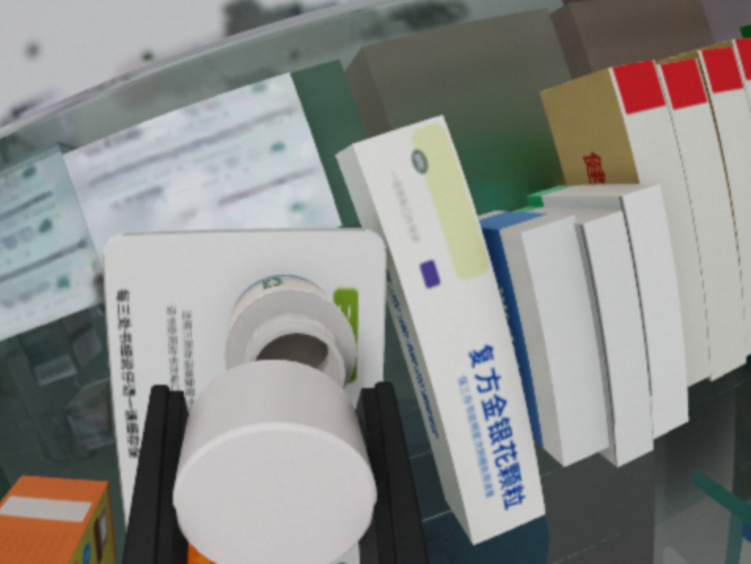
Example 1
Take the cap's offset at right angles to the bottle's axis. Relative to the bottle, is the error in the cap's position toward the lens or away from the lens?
Away from the lens

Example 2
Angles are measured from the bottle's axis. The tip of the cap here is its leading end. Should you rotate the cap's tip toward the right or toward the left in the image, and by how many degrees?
Toward the left, 2°

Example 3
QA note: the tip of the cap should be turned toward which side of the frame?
Left

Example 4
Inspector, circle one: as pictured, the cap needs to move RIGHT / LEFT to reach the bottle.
Right

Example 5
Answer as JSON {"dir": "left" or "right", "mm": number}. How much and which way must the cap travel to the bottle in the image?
{"dir": "right", "mm": 8.3}

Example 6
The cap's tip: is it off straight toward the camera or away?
Toward, by 11°.
